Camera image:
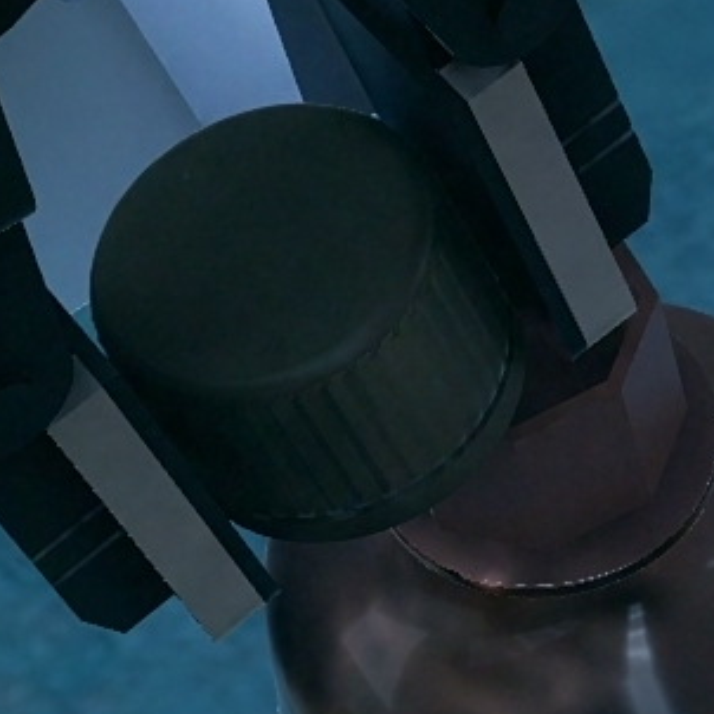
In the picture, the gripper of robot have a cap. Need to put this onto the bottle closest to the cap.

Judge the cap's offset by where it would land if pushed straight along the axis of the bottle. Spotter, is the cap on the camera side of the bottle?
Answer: Yes

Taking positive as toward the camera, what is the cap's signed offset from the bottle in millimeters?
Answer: +5 mm

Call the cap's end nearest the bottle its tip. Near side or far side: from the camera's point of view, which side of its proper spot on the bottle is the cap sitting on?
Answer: Near side

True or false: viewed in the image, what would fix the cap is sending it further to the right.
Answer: True

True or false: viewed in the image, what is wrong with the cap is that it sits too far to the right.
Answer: False

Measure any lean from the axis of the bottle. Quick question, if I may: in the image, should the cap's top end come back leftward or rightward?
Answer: It should come back 7.7° rightward.

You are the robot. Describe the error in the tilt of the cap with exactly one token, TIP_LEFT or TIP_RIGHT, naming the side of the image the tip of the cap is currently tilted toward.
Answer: TIP_RIGHT

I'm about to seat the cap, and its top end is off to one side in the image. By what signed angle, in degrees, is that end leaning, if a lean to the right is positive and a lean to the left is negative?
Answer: -7.7°

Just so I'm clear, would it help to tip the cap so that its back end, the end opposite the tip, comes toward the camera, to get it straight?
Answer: Yes
